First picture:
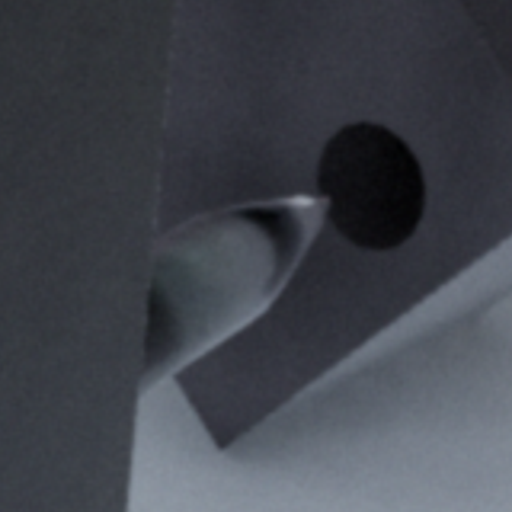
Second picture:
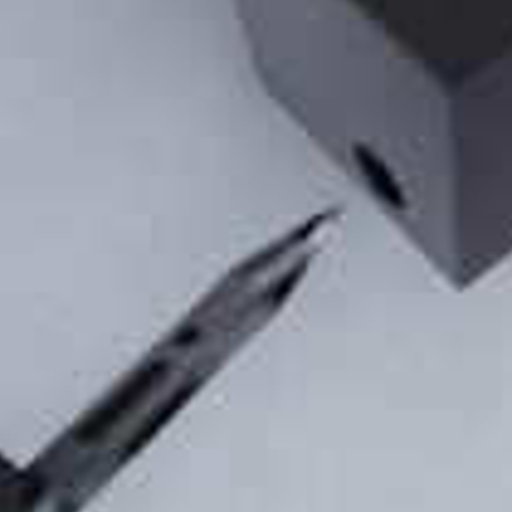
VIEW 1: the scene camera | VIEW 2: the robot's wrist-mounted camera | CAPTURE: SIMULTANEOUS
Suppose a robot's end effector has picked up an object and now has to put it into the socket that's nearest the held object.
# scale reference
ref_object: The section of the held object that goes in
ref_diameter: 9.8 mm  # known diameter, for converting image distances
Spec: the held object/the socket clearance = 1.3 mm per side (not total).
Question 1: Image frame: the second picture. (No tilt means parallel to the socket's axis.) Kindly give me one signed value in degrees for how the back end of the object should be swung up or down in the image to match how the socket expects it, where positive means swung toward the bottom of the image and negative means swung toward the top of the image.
-8.9°
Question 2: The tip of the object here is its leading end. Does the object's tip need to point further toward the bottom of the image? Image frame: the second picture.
Yes
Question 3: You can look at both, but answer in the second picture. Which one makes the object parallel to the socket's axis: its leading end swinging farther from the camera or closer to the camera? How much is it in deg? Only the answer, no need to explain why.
4.2 degrees farther
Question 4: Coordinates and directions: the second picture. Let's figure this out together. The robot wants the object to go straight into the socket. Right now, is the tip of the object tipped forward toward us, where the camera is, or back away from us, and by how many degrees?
Forward toward us, 4.2 degrees.
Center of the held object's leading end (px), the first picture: [326, 202]
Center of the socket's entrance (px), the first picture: [370, 187]
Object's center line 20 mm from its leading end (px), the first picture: [217, 272]
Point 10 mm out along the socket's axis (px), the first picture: [307, 211]
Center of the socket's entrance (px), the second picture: [378, 176]
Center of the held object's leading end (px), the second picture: [342, 204]
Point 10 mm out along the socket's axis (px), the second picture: [327, 212]
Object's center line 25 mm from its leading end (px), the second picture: [224, 318]
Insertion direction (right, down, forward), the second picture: [0.80, -0.56, 0.21]
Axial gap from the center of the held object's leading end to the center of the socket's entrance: 7.3 mm
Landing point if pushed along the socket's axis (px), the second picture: [380, 177]
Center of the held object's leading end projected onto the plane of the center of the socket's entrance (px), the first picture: [372, 184]
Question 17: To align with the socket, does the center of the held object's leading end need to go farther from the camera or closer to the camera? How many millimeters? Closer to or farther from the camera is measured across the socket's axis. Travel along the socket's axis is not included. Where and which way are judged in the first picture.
0.3 mm farther
